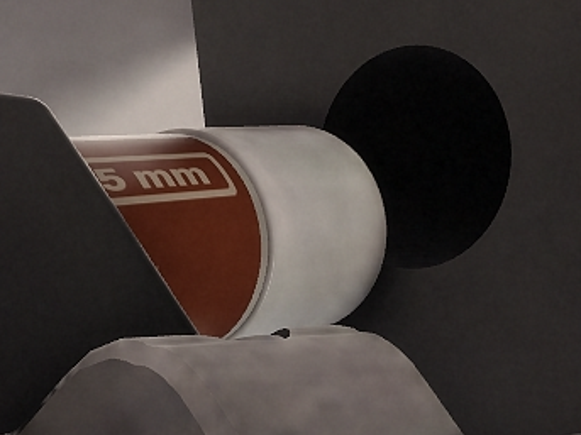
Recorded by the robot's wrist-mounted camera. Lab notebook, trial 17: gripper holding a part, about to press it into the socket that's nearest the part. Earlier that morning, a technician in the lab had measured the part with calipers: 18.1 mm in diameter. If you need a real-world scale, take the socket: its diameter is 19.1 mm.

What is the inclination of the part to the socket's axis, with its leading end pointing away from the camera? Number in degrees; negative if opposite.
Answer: 1
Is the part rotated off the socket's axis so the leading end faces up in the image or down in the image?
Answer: up
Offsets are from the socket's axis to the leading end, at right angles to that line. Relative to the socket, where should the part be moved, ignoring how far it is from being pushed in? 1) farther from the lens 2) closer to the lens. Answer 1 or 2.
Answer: 2
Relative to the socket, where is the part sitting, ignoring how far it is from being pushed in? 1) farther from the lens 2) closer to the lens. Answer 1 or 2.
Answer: 1
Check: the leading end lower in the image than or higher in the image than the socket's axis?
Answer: lower
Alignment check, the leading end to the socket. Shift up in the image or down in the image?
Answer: up
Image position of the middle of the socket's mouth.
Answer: (411, 156)
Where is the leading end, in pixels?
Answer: (300, 227)
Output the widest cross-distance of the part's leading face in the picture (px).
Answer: 204 px
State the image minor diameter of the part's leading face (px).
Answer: 168 px
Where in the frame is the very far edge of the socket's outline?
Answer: (319, 154)
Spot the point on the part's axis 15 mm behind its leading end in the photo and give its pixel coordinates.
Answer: (196, 240)
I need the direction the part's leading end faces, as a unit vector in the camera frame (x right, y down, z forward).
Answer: [0.56, -0.02, 0.82]
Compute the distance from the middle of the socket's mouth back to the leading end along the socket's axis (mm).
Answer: 1.1 mm
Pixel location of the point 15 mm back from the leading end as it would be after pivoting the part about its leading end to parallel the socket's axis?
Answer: (192, 226)
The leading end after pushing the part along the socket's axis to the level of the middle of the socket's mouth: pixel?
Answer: (307, 227)
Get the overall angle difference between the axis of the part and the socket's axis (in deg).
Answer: 4°
